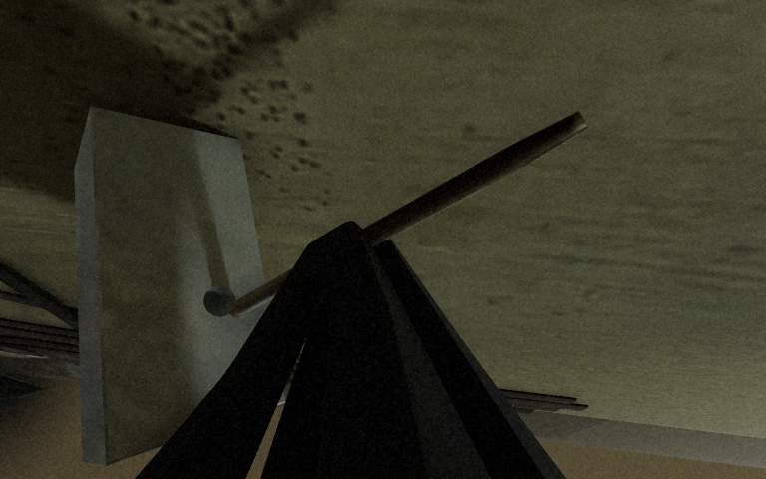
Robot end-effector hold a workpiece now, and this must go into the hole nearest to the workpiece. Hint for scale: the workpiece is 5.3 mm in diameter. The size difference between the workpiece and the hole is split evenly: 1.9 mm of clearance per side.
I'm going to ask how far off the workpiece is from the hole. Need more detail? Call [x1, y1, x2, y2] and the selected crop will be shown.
[200, 270, 320, 390]
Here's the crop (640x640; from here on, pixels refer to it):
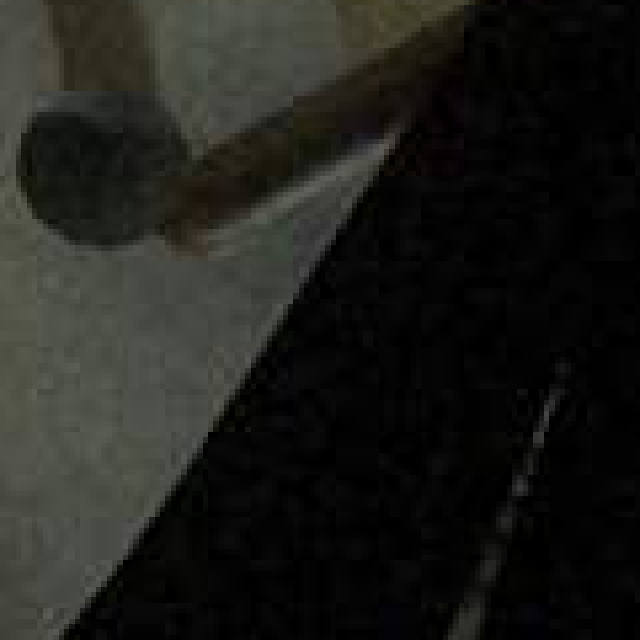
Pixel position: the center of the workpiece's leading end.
(183, 215)
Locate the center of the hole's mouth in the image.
(106, 164)
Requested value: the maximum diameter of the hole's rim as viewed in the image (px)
176 px
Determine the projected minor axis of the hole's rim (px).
165 px
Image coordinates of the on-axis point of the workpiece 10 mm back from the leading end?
(304, 148)
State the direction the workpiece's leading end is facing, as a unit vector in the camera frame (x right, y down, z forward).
[-0.80, 0.43, 0.43]
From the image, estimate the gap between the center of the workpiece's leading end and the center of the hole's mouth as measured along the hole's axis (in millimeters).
3.1 mm
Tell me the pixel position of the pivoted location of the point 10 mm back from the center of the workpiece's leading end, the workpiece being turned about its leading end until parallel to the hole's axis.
(265, 166)
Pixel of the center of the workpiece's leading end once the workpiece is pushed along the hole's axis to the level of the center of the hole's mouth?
(159, 229)
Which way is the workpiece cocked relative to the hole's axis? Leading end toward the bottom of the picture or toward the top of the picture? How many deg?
Down, 9°
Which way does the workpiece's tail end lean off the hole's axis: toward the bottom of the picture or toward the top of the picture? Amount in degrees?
Up, 9°
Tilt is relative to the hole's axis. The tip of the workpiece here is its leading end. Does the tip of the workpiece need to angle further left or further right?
Further right
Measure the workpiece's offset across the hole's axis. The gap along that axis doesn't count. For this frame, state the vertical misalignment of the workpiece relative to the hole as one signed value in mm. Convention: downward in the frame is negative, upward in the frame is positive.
-2.8 mm
